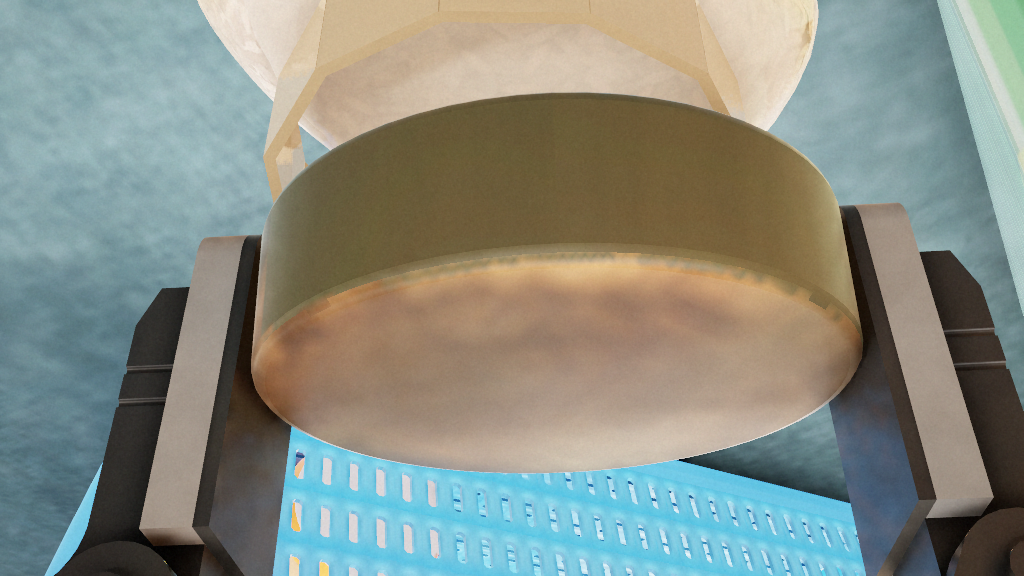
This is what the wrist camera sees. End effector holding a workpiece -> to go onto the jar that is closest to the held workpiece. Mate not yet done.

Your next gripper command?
Tilt the workpiece's tail end 12° toward the viewer, pivoting on its leading end. Shift the workpiece 4.7 mm to the left. Then push it straight on.
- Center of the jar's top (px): [508, 204]
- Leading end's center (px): [549, 253]
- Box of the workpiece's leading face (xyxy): [264, 85, 836, 358]
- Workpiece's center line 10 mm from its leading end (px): [552, 332]
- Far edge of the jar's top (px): [514, 341]
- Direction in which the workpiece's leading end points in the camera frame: [-0.03, -0.90, 0.43]
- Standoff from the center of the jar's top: 8.2 mm
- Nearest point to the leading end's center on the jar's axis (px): [509, 255]
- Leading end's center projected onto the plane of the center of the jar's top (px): [547, 202]
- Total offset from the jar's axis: 4.7 mm
